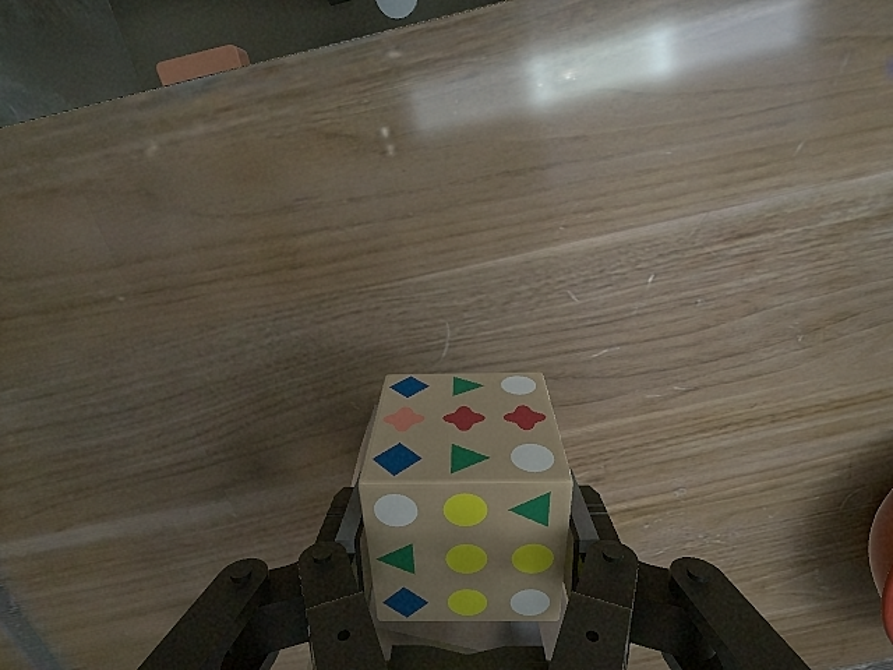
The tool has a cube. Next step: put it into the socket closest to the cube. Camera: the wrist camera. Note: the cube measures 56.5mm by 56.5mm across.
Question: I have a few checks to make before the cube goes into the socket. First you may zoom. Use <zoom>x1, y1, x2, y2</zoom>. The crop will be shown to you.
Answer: <zoom>210, 240, 640, 670</zoom>
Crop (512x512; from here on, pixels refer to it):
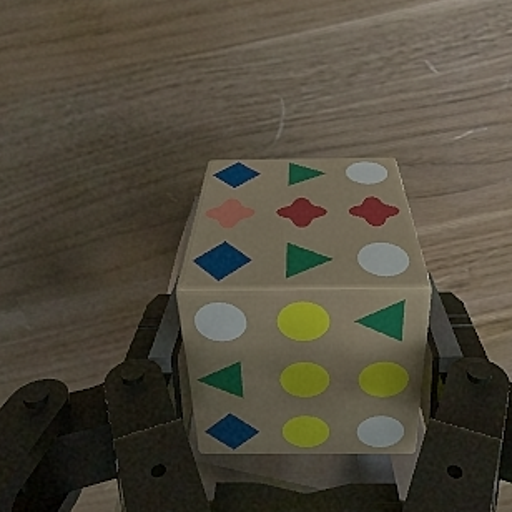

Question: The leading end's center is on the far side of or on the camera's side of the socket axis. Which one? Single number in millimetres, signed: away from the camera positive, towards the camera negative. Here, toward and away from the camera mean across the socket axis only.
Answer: -4

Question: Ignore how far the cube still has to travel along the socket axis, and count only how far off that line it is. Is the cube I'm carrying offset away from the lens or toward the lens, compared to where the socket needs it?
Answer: It's offset toward the lens.

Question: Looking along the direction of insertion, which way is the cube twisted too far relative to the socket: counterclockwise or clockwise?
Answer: clockwise

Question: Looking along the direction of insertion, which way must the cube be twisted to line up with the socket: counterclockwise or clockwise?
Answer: counterclockwise

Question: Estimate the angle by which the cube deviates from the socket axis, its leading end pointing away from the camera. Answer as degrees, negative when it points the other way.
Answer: 13

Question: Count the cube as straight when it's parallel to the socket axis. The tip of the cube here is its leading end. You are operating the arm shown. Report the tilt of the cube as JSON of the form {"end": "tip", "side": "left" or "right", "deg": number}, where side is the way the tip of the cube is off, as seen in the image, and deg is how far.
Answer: {"end": "tip", "side": "right", "deg": 17}

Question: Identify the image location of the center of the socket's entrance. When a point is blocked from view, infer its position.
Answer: (291,393)

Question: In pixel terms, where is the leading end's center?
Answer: (305,366)

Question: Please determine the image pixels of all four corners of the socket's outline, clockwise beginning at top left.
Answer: (207,306), (366,347), (401,506), (186,458)

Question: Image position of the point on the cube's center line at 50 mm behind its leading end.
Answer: (302,232)

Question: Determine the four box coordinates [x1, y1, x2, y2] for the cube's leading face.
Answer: [198, 298, 416, 456]

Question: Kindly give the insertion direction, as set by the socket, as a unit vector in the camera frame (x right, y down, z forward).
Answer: [-0.32, 0.89, 0.33]

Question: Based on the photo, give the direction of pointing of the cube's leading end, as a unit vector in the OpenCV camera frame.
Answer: [0.03, 0.90, 0.44]

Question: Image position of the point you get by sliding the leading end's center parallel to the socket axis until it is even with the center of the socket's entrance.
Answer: (289,403)
